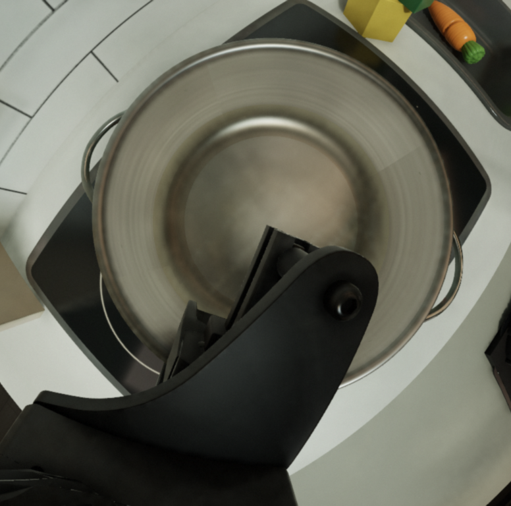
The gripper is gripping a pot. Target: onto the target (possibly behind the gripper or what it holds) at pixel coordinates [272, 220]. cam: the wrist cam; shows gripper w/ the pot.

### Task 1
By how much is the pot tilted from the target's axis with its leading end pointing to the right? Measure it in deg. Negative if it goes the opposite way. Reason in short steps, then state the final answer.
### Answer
Leading end at (272, 220)
50 mm back along its center line: (281, 203)
If it were straight, that would be at (286, 206)
The difference has a component of 5.3 px to the left
At about 3.42 px/mm, that's 5.3 / 3.42 = 1.5 mm
Its rear end leans asin(1.5 / 50) = 2° that way, so its leading end points to the right
Final answer: +2
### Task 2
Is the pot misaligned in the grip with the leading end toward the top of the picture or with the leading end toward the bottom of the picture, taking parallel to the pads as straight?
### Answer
down
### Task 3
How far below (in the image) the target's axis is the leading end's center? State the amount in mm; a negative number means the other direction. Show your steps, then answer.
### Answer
Leading end at (272, 220), target at (272, 220)
Gap along the axis ≈ 8.1 mm
Pushed straight on, it lands at (271, 221)
Its miss has a component of 1.2 px toward the bottom of the picture
Scale that way ≈ 2.0 px/mm
Offset = 1.2 / 2.0 = 0.6 mm
Final answer: +0.6
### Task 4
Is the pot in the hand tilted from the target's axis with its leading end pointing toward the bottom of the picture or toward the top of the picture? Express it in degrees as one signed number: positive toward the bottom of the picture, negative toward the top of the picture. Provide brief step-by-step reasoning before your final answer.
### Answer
Leading end at (272, 220)
50 mm back along its center line: (281, 203)
If it were straight, that would be at (286, 206)
The difference has a component of 3.1 px toward the top of the picture
At about 3.44 px/mm, that's 3.1 / 3.44 = 0.9 mm
Its rear end leans asin(0.9 / 50) = 1° that way, so its leading end points toward the bottom of the picture
Final answer: +1
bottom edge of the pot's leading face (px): (270, 322)
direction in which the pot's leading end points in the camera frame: [0.16, -0.02, 0.99]
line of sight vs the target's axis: 7 degrees
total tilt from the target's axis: 2 degrees
